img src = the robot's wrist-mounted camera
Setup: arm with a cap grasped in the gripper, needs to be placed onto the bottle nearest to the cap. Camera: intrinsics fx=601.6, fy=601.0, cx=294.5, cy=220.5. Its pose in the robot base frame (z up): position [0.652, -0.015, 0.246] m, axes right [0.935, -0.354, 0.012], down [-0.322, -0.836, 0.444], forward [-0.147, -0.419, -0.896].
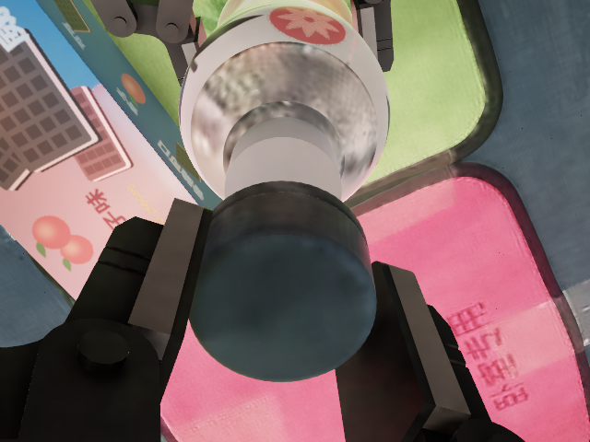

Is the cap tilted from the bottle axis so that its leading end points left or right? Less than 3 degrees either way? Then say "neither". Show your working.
Leading end at (281, 256)
10 mm back along its center line: (282, 288)
If it were straight, that would be at (281, 286)
The difference has a component of 0.6 px right
At about 5.86 px/mm, that's 0.6 / 5.86 = 0.1 mm
Its rear end leans asin(0.1 / 10) = 1° that way, so its leading end points left
So: neither

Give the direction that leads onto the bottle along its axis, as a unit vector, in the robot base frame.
[0.00, 0.00, -1.00]

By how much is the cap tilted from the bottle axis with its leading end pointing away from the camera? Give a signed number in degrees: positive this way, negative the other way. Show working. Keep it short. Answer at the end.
Leading end at (281, 256)
10 mm back along its center line: (282, 288)
If it were straight, that would be at (281, 286)
The difference has a component of 2.3 px away from the camera
At about 4.96 px/mm, that's 2.3 / 4.96 = 0.5 mm
Its rear end leans asin(0.5 / 10) = 3° that way, so its leading end points toward the camera
So: -3

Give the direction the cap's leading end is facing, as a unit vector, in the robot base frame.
[0.01, 0.05, -1.00]

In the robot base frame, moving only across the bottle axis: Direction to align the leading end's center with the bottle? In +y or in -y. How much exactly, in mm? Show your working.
Move right ≈ 0.1 mm, along [0.93, -0.37, 0.00]
Move away from the camera ≈ 0.1 mm, along [-0.37, -0.93, 0.00]
y: 0.1 × -0.37 + 0.1 × -0.93 = -0.1 mm
So: -y, 0.1 mm
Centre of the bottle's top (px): (283, 193)
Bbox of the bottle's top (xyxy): [224, 136, 341, 244]
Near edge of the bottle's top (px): (284, 136)
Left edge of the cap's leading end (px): (195, 256)
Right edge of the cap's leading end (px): (367, 257)
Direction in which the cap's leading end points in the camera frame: [-0.02, -0.48, 0.87]
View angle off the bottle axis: 24 degrees
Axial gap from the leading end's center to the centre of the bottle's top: 29.6 mm
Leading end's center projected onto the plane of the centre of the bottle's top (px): (282, 192)
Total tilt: 3 degrees
